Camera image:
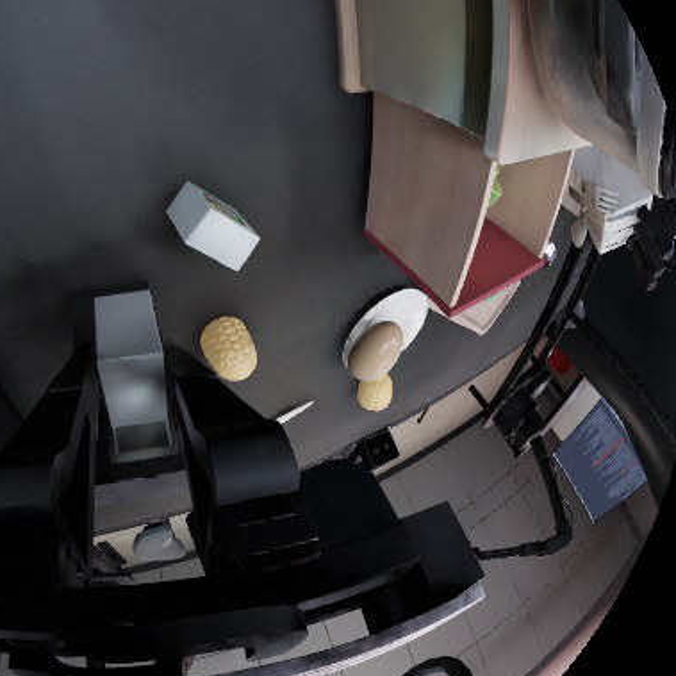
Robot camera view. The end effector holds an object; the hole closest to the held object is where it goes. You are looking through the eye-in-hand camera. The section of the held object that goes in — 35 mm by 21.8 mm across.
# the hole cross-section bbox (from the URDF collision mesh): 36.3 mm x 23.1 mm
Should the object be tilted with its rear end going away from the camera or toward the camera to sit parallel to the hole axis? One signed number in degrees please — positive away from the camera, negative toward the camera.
-2

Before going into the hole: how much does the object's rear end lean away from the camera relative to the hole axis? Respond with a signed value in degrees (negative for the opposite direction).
2

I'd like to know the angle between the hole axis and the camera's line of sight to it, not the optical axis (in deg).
35 deg

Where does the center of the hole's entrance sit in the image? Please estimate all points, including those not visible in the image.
(138, 413)

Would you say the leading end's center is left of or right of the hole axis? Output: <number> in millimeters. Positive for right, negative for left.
0

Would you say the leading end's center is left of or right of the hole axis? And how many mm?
0 mm

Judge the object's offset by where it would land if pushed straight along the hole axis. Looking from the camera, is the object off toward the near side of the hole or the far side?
Far side

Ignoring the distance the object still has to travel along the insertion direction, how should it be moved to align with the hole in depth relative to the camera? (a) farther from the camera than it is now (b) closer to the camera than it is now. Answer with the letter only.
b

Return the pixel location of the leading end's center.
(135, 390)

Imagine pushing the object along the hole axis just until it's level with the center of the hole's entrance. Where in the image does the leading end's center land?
(137, 410)

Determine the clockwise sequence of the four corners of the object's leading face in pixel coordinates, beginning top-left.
(107, 363), (155, 356), (167, 421), (112, 429)

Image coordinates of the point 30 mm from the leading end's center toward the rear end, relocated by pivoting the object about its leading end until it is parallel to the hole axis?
(128, 337)

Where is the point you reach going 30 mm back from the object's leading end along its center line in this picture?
(127, 335)

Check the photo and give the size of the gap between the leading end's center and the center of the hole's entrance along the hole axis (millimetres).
14 mm

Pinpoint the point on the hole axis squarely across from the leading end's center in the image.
(136, 393)
